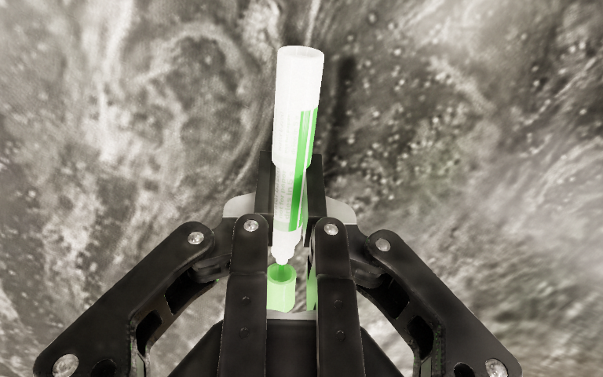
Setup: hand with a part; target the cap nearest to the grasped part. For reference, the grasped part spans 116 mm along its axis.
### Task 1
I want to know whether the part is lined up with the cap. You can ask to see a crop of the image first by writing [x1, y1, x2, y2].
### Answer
[220, 210, 320, 310]
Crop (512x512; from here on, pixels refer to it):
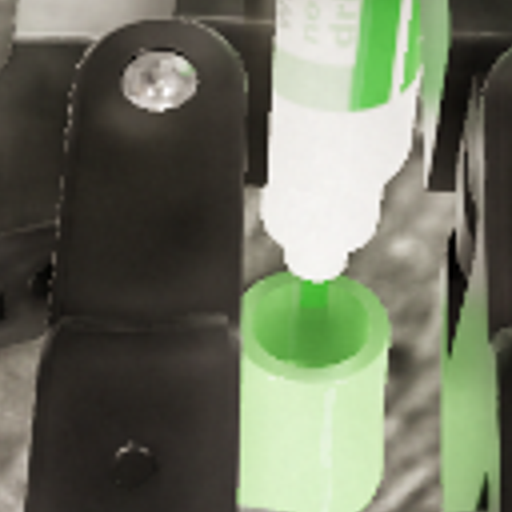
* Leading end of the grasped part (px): (312,296)
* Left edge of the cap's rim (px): (251,319)
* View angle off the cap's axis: 45°
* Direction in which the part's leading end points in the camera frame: [-0.10, 0.80, 0.59]
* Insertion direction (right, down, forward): [-0.09, 0.85, 0.52]
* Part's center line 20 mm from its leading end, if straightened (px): (324,153)
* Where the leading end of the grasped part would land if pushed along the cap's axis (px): (312,306)
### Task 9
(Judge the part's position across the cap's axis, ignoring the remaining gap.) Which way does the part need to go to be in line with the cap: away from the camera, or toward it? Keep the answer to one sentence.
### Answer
It needs to go toward the camera.
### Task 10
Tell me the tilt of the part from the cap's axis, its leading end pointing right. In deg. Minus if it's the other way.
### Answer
-1
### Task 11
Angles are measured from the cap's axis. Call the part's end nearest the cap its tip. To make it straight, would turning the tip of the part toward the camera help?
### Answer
Yes
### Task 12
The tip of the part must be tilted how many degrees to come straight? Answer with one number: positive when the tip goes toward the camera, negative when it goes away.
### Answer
+5°
